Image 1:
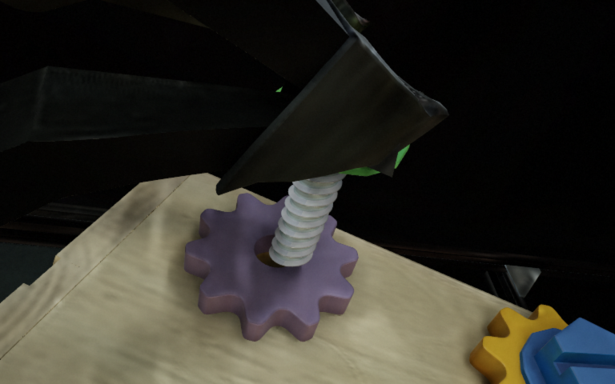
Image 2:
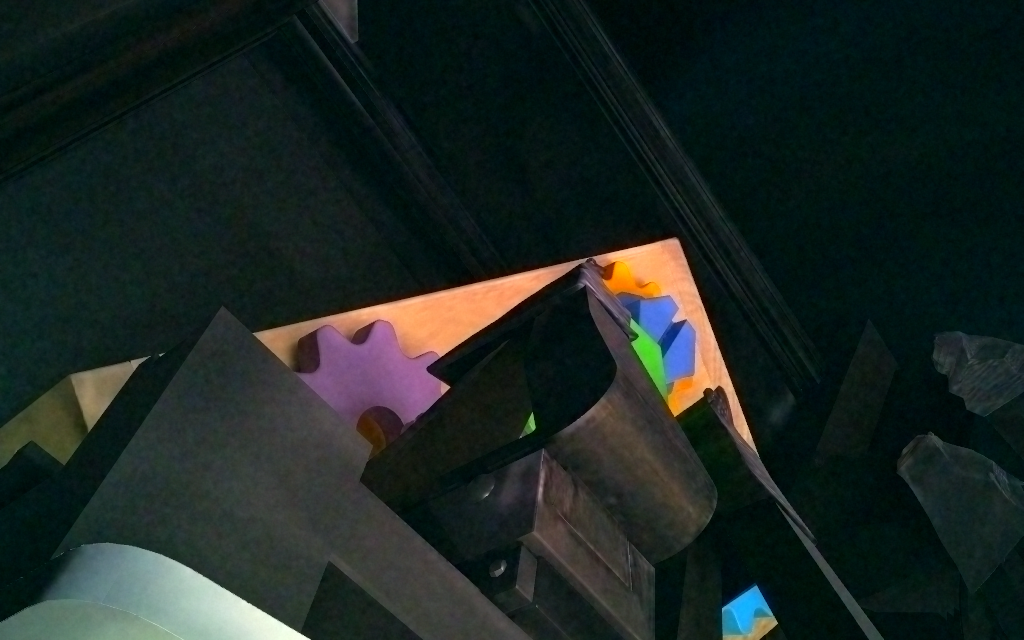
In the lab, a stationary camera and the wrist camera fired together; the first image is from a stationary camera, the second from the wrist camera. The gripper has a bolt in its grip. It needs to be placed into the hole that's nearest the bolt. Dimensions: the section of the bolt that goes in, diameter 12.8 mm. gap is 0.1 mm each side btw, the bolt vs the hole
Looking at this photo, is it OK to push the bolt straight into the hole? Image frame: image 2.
Not yet. Tilt the bolt's back end 3° toward the viewer, pivoting on its leading end. Move the bolt 4 mm toward the top of the picture and 5 mm toward the viewer. Then slide it straight in.
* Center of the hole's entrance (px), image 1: (275, 250)
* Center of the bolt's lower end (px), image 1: (287, 256)
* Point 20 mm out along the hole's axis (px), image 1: (288, 203)
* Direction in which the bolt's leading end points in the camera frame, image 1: [-0.26, 0.72, 0.64]
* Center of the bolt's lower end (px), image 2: (417, 445)
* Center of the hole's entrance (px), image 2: (382, 435)
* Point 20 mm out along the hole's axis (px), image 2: (437, 415)
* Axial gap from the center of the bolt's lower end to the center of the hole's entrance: 5 mm
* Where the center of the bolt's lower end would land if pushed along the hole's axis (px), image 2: (405, 449)
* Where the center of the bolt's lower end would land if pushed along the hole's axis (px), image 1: (284, 266)

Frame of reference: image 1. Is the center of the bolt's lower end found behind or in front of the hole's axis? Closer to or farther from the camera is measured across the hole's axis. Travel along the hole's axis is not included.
In front
